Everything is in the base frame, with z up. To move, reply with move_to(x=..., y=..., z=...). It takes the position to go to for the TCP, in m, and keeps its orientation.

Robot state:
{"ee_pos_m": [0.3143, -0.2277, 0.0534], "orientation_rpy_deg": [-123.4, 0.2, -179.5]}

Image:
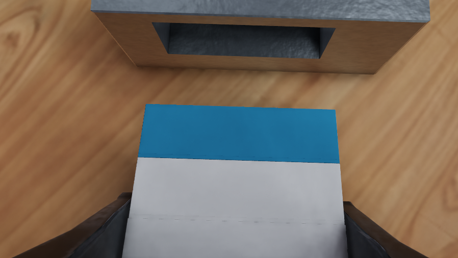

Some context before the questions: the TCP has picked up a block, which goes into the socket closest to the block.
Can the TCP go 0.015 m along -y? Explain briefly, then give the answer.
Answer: Now at [0.3143, -0.2277, 0.0534]
Move by [0.0000, -0.0150, 0.0000]
x: 0.3143 + 0.0000 = 0.3143
y: -0.2277 - 0.0150 = -0.2427
z: 0.0534 + 0.0000 = 0.0534
So: move_to(x=0.3143, y=-0.2427, z=0.0534)
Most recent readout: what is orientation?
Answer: [-123.4, 0.2, -179.5]
